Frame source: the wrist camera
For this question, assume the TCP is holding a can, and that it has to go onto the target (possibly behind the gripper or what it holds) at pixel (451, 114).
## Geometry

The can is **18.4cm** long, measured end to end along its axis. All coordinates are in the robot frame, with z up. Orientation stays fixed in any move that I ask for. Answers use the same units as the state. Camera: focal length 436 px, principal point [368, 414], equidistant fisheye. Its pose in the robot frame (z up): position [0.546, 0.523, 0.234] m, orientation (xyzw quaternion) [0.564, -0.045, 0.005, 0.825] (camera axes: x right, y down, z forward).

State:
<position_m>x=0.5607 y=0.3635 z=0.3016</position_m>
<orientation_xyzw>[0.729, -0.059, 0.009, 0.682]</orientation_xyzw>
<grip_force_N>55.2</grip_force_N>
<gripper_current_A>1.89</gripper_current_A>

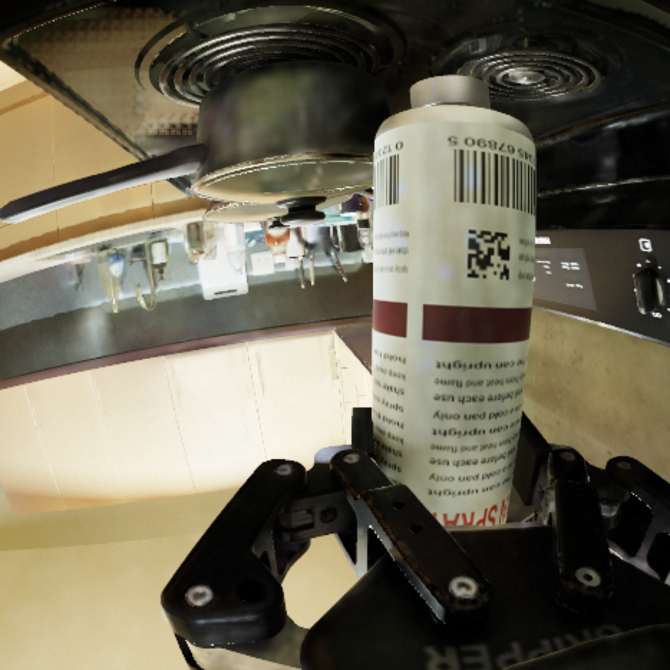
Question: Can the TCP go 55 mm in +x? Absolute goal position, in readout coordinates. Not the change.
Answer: x=0.6157 y=0.3635 z=0.3016
